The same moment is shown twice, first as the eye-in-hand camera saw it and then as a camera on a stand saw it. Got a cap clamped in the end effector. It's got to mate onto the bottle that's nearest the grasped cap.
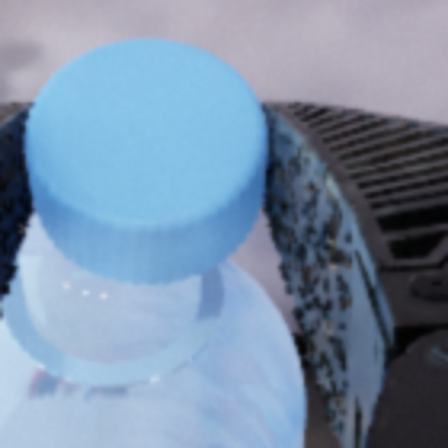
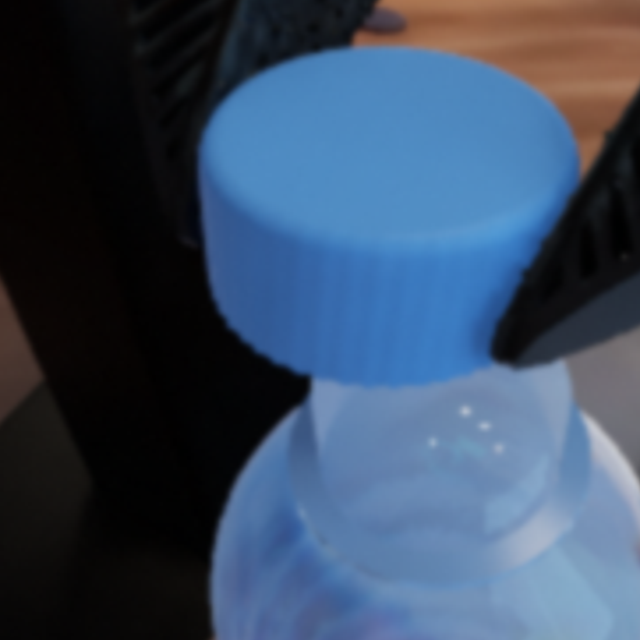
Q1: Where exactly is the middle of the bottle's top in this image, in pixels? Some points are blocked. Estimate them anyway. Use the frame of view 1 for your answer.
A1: (109, 251)

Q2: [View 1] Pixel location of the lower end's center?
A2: (148, 186)

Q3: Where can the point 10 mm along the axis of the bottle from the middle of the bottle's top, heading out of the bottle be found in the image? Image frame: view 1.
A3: (106, 208)

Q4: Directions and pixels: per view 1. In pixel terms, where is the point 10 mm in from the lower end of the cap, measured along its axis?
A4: (146, 144)

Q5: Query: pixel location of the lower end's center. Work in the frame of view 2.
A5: (384, 262)

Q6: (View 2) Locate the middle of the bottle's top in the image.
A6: (441, 386)

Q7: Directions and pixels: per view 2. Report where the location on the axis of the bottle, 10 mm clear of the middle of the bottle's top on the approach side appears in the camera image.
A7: (442, 317)

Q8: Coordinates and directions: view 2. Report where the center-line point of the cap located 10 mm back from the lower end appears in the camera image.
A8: (389, 168)

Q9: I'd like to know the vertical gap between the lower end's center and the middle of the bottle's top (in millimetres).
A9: 14.5 mm

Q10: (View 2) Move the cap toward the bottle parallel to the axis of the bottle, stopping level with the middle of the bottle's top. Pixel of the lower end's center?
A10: (388, 367)

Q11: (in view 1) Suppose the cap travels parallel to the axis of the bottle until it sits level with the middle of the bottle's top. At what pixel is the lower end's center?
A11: (150, 250)

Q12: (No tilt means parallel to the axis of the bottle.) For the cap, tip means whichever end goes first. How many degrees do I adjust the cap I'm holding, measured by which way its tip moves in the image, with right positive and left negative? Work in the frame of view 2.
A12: 3°

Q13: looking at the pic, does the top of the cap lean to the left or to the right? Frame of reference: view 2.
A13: right

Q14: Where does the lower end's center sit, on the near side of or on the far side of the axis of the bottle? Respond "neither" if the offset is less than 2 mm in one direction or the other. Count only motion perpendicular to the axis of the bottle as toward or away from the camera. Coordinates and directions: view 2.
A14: Far side

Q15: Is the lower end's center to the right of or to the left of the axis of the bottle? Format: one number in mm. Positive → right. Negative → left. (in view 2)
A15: -5.1

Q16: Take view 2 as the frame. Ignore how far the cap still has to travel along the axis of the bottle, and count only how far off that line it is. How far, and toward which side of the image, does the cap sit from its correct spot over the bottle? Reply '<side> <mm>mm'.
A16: left 5.1mm

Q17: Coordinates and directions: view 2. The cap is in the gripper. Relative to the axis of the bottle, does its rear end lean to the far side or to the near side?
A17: Far side

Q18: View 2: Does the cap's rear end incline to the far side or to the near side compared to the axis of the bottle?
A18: Far side
